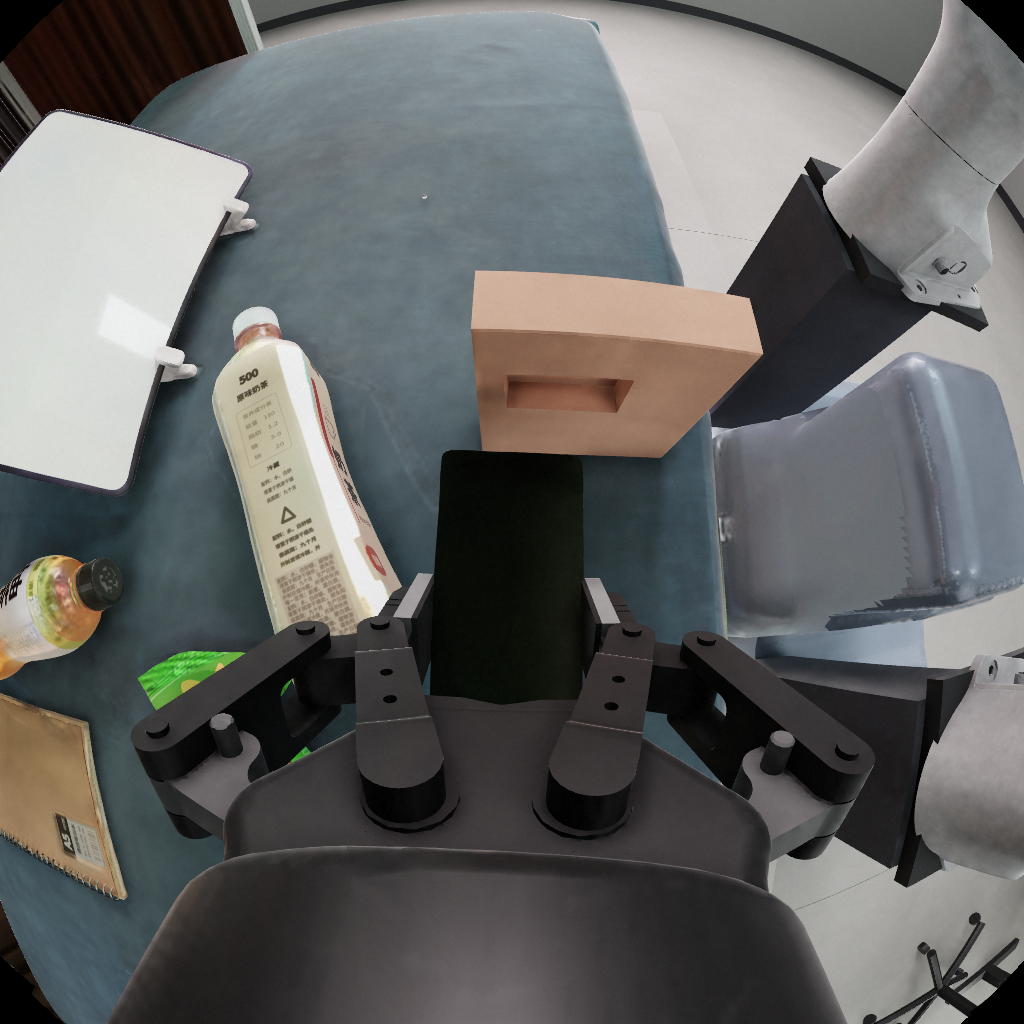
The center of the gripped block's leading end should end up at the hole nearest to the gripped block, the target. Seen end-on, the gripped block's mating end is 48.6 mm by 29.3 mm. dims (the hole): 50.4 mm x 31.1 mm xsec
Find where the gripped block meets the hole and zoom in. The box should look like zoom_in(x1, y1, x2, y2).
zoom_in(240, 210, 710, 680)
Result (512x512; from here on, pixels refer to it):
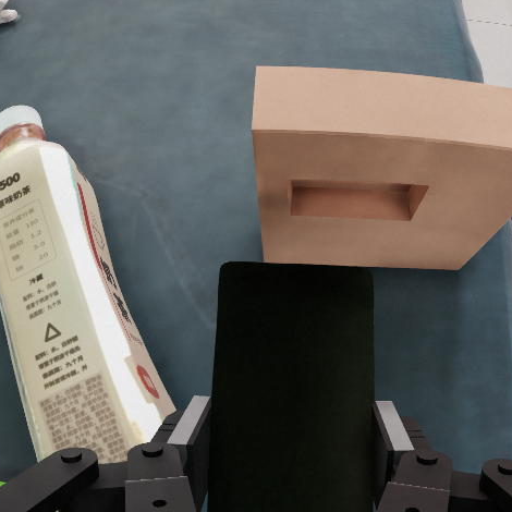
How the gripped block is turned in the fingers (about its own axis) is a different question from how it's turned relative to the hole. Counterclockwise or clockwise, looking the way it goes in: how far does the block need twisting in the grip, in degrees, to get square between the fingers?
counterclockwise, 5 degrees
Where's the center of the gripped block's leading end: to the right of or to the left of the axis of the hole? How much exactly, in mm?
Left, 21.0 mm
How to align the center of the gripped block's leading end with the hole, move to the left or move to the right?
Right
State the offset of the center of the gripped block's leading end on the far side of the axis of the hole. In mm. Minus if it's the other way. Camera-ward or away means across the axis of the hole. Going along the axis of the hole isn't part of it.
-7.8
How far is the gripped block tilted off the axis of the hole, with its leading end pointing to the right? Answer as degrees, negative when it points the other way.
0
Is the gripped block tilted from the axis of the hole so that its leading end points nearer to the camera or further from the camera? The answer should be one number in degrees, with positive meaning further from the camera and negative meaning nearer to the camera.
2
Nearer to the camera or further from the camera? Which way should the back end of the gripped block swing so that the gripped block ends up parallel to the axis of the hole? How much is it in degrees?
Further, 2°
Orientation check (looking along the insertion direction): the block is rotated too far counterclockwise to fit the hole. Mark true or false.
False
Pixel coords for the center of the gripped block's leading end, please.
(294, 278)
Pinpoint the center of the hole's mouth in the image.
(354, 200)
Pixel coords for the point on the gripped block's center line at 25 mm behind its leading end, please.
(292, 350)
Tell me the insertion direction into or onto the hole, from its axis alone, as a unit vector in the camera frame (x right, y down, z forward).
[0.02, -0.98, 0.21]
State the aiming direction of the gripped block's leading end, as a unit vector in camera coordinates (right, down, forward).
[0.03, -0.97, 0.25]
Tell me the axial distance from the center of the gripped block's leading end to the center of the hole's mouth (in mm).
32.8 mm
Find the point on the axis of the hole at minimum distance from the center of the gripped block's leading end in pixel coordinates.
(355, 285)
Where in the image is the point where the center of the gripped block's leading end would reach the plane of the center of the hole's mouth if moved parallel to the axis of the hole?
(296, 191)
